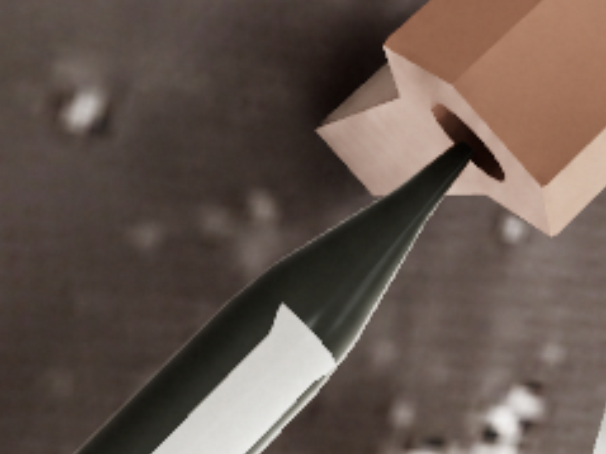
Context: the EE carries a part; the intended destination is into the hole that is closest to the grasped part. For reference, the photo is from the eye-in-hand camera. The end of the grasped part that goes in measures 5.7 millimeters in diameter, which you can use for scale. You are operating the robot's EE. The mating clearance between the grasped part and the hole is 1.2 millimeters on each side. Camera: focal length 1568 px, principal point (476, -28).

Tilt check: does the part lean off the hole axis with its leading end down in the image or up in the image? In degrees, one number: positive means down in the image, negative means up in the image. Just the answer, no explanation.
-2

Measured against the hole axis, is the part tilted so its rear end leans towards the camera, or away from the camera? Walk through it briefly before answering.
If it were straight, the part would be seen about 78° from end-on
It's seen about 73° from end-on
Its rear end leans 78 - 73 = 5° towards the camera, so its leading end points away from the camera
So: Towards
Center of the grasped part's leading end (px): (466, 147)
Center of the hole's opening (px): (467, 141)
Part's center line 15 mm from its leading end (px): (322, 294)
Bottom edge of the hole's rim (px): (504, 181)
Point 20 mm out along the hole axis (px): (267, 330)

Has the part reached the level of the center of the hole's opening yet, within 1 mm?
Yes
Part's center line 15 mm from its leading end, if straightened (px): (315, 290)
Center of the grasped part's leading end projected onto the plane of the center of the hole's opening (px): (474, 140)
